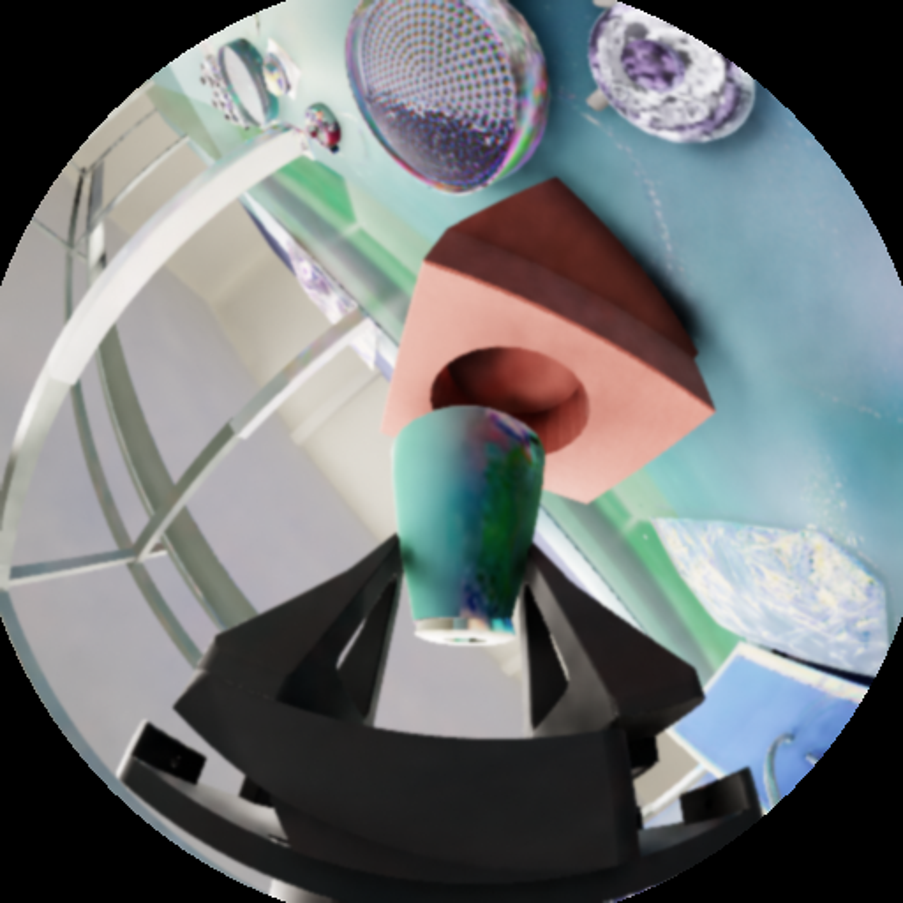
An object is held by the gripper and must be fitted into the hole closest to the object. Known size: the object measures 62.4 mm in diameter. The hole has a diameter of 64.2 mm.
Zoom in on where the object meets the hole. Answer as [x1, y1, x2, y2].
[290, 330, 710, 750]
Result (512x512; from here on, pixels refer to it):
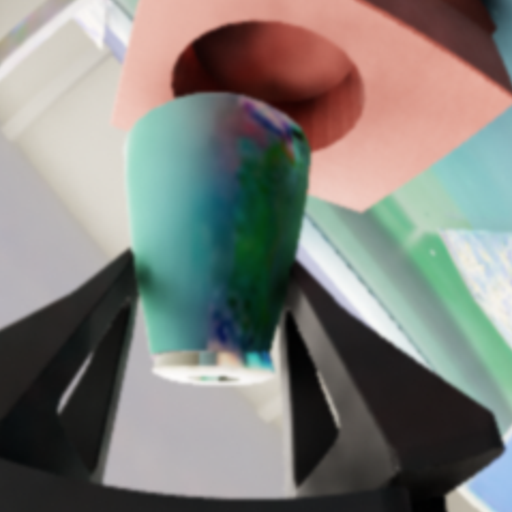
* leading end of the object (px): (217, 154)
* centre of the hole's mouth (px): (267, 99)
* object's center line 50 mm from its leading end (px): (211, 296)
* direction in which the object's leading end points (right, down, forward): [0.06, -0.77, 0.64]
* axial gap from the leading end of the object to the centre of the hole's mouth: 13.8 mm
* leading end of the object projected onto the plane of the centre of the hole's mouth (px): (223, 122)
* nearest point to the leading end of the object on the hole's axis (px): (262, 133)
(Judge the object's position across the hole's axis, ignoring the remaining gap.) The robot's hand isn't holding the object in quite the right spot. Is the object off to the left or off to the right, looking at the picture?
It's off to the left.
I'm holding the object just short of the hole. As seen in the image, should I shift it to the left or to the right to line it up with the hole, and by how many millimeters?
To the right, 13.3 mm
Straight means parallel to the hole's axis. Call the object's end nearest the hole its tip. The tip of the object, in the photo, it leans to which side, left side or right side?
left
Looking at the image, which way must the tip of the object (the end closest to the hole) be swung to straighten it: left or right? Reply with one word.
right
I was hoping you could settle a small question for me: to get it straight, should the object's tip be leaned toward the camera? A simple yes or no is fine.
Yes
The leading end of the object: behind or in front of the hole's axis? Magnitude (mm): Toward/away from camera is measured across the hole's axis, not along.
behind, 15.9 mm
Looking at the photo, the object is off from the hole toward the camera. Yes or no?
No
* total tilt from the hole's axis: 10°
